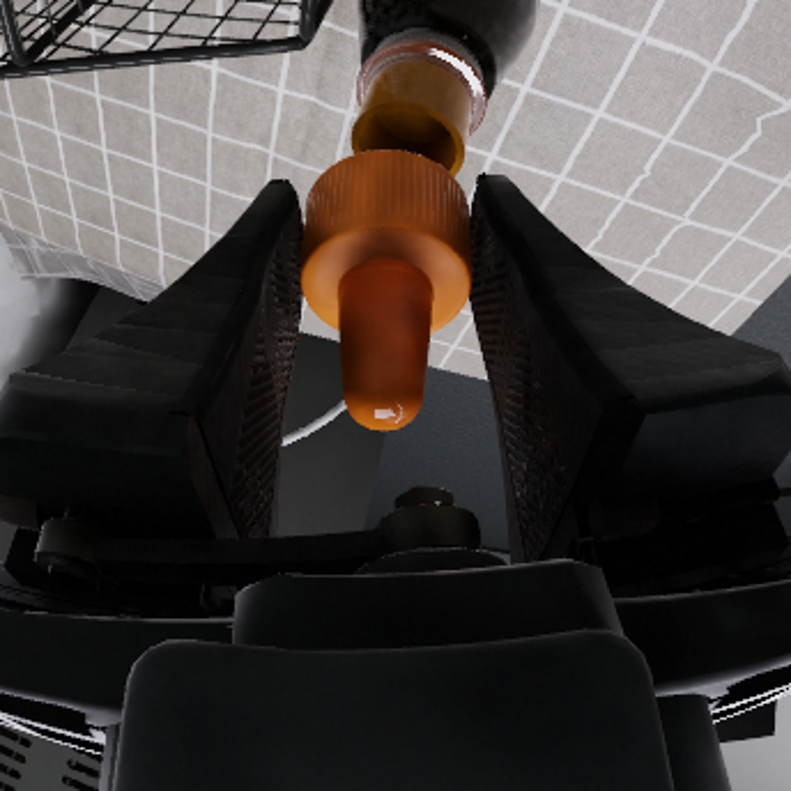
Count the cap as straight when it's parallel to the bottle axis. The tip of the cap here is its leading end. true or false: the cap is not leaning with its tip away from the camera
false

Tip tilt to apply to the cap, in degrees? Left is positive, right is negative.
-8.8°

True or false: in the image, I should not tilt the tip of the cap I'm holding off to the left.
True

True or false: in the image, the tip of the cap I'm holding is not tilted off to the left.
False
